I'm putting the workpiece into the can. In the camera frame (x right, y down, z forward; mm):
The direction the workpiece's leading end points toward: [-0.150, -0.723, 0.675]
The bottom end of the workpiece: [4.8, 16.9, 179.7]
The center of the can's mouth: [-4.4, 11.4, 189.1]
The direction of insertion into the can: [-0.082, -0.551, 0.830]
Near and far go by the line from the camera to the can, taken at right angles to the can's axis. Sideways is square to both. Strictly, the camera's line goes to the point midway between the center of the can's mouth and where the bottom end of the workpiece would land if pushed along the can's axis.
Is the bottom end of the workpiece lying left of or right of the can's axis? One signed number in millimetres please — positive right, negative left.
8.2
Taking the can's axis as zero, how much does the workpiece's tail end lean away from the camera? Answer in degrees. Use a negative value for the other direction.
13.6
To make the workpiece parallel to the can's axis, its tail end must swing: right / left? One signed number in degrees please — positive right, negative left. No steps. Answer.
-2.6
